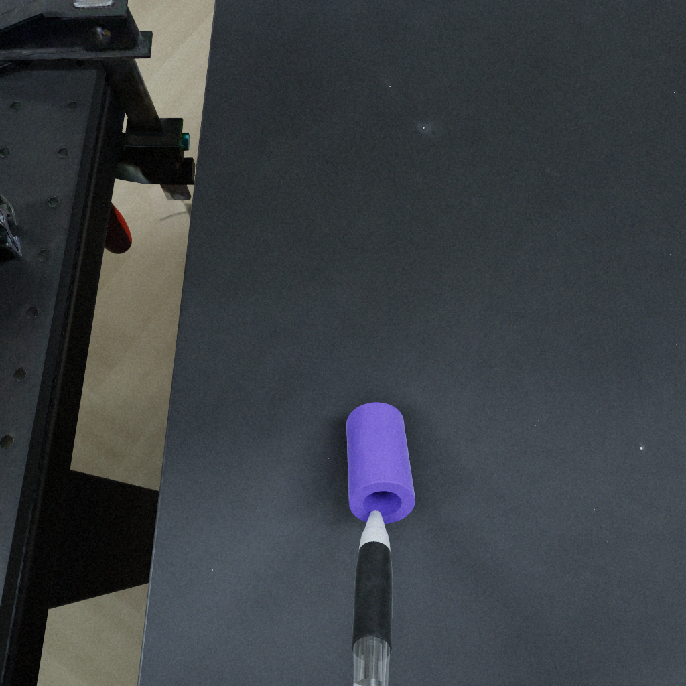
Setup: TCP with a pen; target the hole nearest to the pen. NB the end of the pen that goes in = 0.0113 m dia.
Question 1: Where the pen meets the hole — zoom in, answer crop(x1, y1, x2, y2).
crop(310, 460, 490, 640)
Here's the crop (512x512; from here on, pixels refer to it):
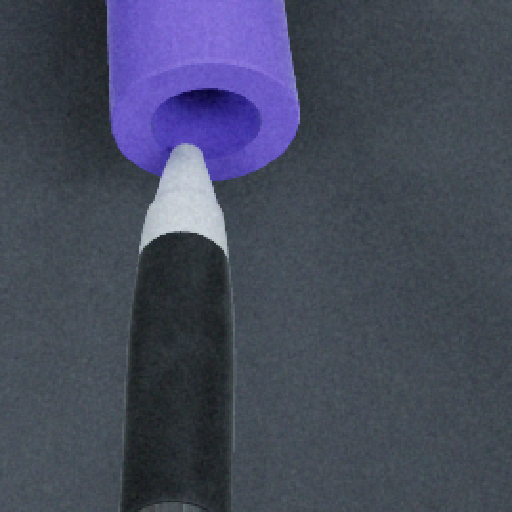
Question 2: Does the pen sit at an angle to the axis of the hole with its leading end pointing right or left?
right
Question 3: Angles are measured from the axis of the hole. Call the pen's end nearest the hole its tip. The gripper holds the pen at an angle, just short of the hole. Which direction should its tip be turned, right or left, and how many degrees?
Left, 4 degrees
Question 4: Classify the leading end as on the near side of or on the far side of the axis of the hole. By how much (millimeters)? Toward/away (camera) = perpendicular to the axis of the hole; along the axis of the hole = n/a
4.0 mm to the far side
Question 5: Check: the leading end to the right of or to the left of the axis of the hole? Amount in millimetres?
2.6 mm left
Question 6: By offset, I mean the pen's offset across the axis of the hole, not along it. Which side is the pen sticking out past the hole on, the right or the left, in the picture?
left
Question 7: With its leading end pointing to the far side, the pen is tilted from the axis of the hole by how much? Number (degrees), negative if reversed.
12
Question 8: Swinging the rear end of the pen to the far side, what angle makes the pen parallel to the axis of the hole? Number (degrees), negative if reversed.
12
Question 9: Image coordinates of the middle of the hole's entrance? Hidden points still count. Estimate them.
(205, 124)
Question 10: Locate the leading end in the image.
(186, 154)
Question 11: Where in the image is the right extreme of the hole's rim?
(261, 120)
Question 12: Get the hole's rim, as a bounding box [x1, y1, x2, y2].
[149, 88, 261, 159]
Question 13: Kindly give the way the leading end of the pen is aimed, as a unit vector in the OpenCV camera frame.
[0.07, -0.41, 0.91]
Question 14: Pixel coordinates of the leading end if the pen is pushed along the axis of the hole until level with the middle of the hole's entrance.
(186, 145)
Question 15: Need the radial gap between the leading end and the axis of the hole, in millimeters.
4.8
